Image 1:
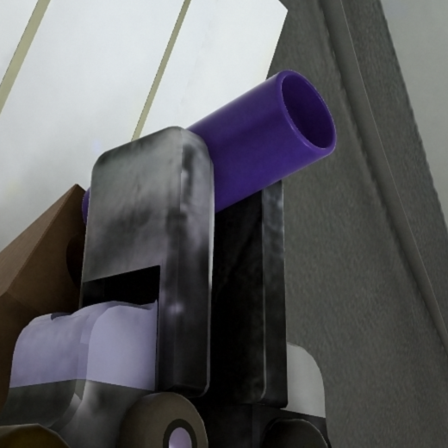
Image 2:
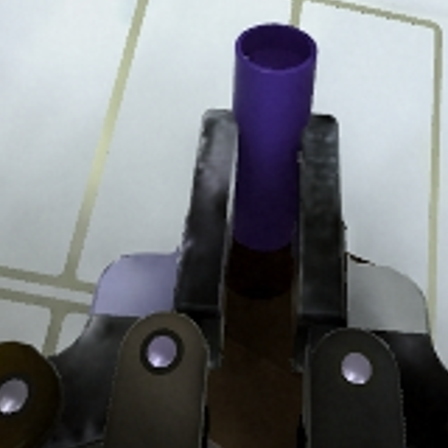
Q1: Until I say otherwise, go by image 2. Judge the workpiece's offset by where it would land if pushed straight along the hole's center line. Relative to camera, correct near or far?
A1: Near

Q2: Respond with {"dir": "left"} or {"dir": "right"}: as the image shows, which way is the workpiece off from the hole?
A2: {"dir": "right"}

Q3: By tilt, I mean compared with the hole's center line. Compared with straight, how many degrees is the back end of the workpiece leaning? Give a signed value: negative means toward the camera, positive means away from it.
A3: -7.8°

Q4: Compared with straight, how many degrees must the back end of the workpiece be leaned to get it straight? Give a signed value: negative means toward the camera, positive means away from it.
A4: +7.8°

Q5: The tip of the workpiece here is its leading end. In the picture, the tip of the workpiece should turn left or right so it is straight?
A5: right

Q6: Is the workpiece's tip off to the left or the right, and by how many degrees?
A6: The left, 3.2°
